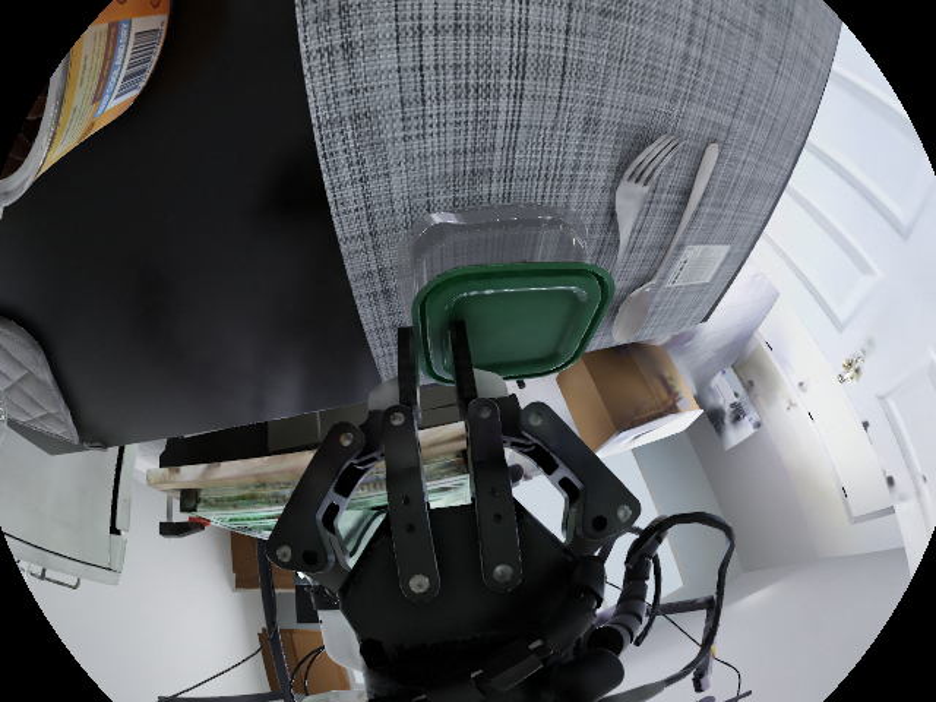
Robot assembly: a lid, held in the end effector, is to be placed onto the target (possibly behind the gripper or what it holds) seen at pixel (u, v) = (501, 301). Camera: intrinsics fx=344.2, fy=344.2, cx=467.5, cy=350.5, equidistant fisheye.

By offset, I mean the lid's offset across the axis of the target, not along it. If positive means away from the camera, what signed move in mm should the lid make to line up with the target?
-7 mm

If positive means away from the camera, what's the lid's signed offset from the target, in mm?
+7 mm

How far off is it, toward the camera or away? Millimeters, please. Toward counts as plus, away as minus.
-7 mm

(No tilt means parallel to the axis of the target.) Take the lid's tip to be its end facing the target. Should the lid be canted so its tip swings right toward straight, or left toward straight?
Left

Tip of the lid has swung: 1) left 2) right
2
